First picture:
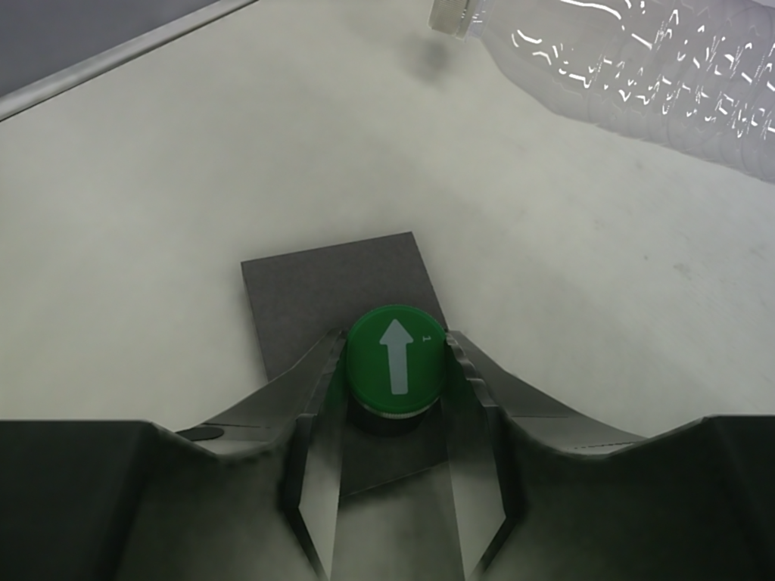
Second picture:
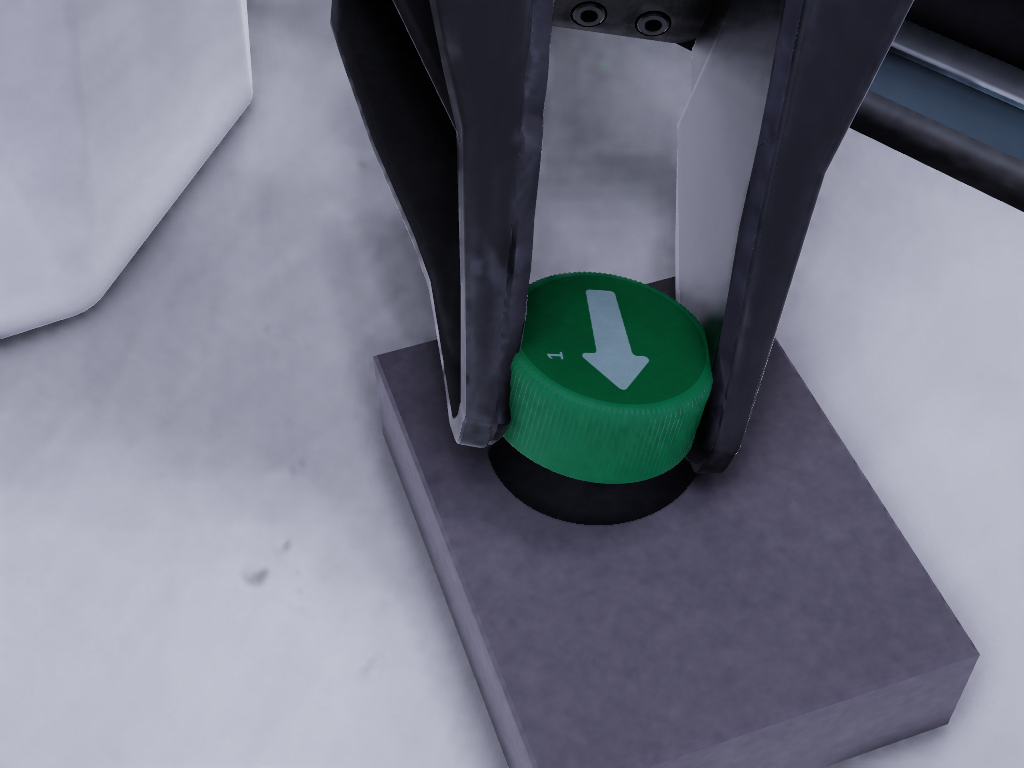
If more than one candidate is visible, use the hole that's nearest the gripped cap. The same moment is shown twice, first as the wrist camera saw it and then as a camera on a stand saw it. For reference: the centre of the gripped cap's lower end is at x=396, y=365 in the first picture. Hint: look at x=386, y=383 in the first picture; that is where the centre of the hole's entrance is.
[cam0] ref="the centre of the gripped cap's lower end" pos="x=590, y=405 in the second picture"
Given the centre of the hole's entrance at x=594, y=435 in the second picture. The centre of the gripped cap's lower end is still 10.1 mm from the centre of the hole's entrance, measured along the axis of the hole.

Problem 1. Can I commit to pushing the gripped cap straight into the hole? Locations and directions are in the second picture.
Not yet. Swing the gripped cap's back end 10° left and 8° closer to the camera, pivoting on its lower end. Shift the gripped cap 0.7 mm right and 2.8 mm farther from the camera. Then push it straight in.
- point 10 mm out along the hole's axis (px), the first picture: x=392, y=374
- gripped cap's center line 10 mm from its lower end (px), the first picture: x=397, y=358
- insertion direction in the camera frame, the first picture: [-0.19, 0.42, 0.89]
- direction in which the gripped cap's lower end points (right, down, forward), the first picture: [-0.01, 0.32, 0.95]
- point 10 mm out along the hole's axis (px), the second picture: x=597, y=390
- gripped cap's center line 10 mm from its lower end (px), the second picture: x=606, y=351
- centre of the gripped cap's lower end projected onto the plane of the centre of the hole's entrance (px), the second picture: x=588, y=450
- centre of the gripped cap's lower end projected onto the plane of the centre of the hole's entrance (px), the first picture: x=389, y=374
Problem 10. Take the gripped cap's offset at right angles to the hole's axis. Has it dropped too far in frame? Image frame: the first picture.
No
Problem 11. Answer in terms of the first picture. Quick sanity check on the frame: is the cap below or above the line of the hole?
Above
